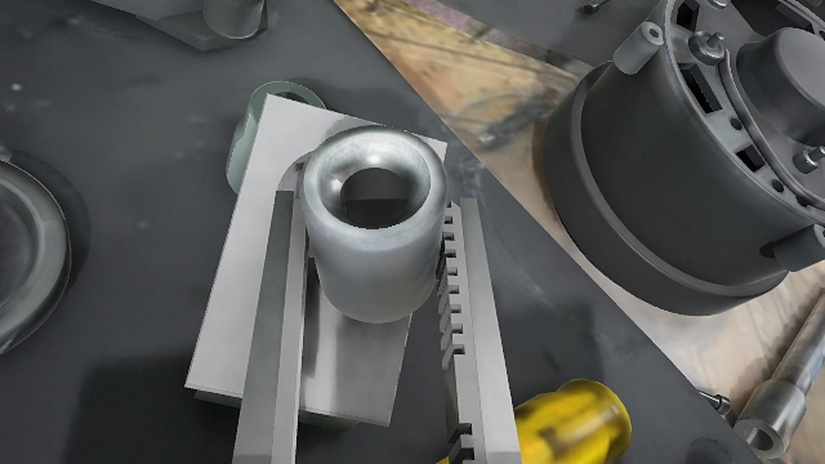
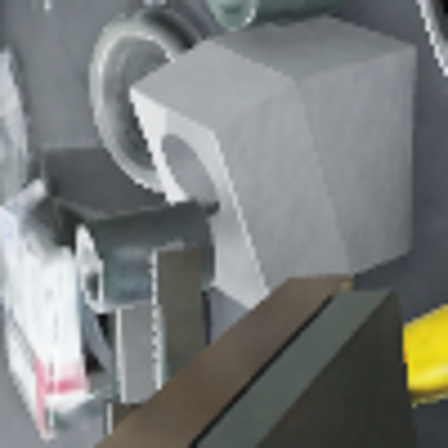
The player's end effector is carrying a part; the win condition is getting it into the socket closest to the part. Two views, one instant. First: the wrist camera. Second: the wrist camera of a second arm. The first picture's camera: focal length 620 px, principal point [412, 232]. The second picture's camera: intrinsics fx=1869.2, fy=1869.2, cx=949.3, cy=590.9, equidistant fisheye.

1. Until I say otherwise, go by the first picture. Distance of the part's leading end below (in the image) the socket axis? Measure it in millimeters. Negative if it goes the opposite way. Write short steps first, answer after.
Leading end at [378, 267], socket at [335, 204]
Gap along the axis ≈ 9.7 mm
Pushed straight in, it lands at [372, 272]
Its miss has a component of 67.1 px down in the image
Scale that way ≈ 4.05 px/mm
Offset = 67.1 / 4.05 = 16.6 mm
Answer: 16.6
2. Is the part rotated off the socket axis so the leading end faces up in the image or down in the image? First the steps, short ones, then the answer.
Leading end at [378, 267]
30 mm back along its center line: [374, 194]
If it were straight, that would be at [402, 246]
The difference has a component of 54.0 px up in the image
At about 5.35 px/mm, that's 54.0 / 5.35 = 10.1 mm
Its rear end leans asin(10.1 / 30) = 20° that way, so its leading end points down in the image
Answer: down
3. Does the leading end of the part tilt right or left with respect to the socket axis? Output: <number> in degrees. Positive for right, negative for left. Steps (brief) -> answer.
Leading end at [378, 267]
30 mm back along its center line: [374, 194]
If it were straight, that would be at [402, 246]
The difference has a component of 26.4 px left
At about 5.4 px/mm, that's 26.4 / 5.4 = 4.9 mm
Its rear end leans asin(4.9 / 30) = 9° that way, so its leading end points right
Answer: 9
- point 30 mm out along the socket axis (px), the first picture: [348, 170]
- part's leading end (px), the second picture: [199, 243]
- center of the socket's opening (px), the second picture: [189, 174]
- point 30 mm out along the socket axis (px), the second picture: [109, 229]
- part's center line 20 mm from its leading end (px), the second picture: [136, 257]
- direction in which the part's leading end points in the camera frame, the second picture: [0.76, -0.27, 0.60]
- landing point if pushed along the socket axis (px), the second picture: [225, 225]
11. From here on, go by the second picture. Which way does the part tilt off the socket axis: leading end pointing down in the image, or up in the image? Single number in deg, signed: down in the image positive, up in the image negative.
22
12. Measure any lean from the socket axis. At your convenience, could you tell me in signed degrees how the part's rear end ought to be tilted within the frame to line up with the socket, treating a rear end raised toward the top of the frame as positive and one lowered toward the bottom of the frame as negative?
-22°
